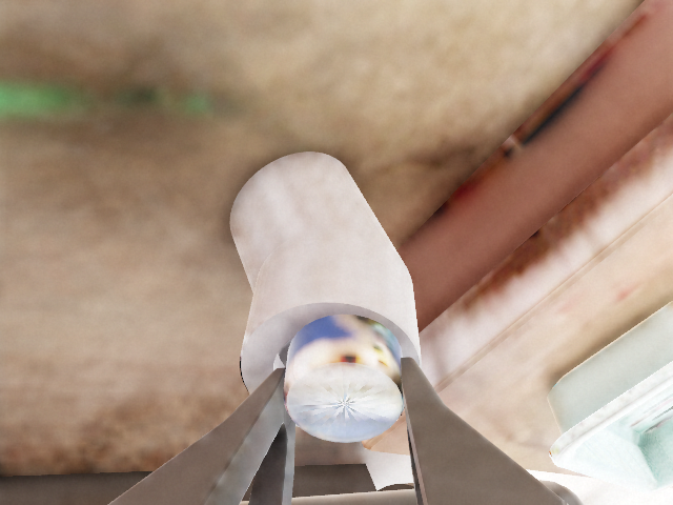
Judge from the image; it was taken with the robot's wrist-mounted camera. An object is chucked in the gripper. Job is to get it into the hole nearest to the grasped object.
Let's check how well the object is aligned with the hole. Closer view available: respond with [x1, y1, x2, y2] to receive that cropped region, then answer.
[230, 260, 470, 500]
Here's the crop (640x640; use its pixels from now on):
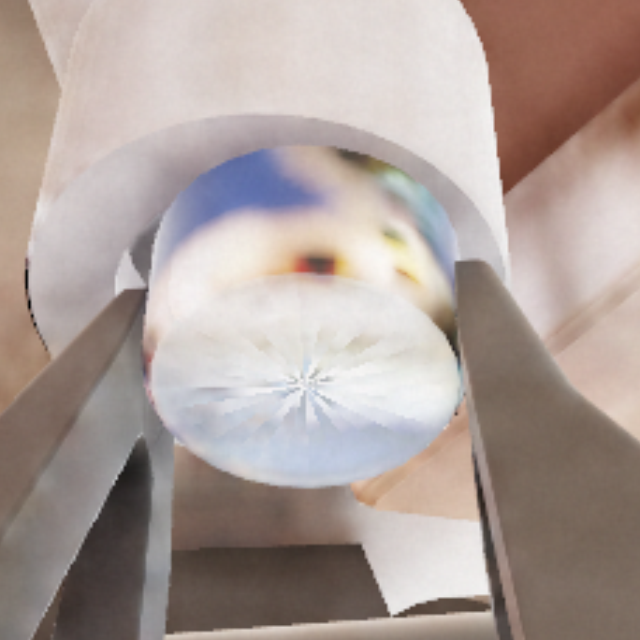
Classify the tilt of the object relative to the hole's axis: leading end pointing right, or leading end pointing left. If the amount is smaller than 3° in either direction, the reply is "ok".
ok
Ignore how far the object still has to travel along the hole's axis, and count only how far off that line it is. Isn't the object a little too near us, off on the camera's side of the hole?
Yes
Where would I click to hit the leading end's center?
(306, 262)
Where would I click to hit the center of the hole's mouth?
(267, 300)
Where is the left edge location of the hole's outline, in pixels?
(113, 294)
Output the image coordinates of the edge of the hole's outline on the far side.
(264, 405)
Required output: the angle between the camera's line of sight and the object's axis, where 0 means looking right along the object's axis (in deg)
44°
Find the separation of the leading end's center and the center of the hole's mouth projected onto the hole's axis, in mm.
2.0 mm
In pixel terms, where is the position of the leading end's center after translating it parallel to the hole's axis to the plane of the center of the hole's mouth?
(306, 248)
